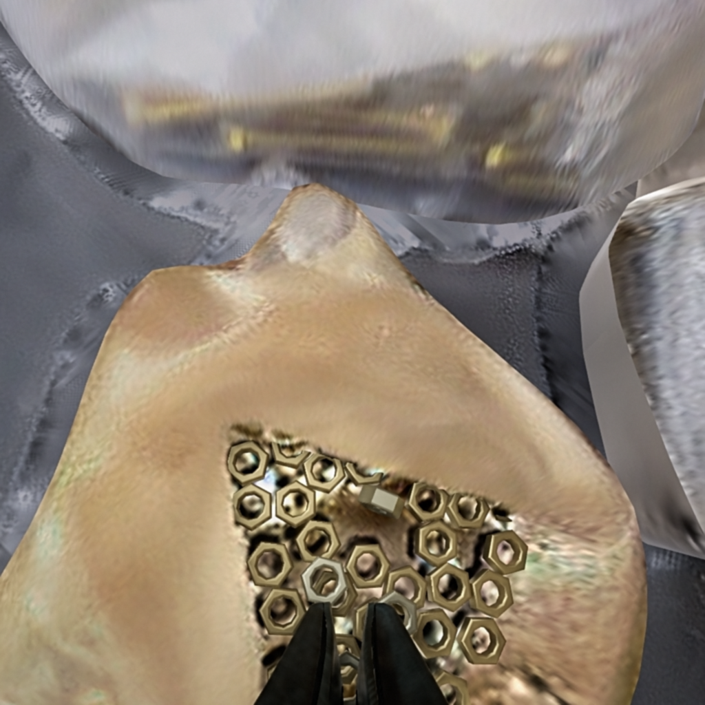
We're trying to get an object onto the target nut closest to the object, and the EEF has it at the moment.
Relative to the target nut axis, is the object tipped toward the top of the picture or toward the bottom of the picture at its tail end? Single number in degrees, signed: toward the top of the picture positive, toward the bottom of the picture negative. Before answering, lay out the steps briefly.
Leading end at [346, 681]
10 mm back along its center line: [346, 687]
If it were straight, that would be at [355, 693]
The difference has a component of 6.6 px toward the top of the picture
At about 7.63 px/mm, that's 6.6 / 7.63 = 0.9 mm
Its tail end leans asin(0.9 / 10) = 5° that way, so its leading end points toward the bottom of the picture
=> 5
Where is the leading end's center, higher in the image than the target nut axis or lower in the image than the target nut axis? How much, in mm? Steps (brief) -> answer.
Leading end at [346, 681], target nut at [340, 659]
Gap along the axis ≈ 10.2 mm
Pushed straight on, it lands at [339, 670]
Its miss has a component of 10.8 px toward the bottom of the picture
Scale that way ≈ 6.17 px/mm
Offset = 10.8 / 6.17 = 1.8 mm
=> 1.8 mm lower
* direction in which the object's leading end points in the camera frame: [0.00, 0.43, 0.91]
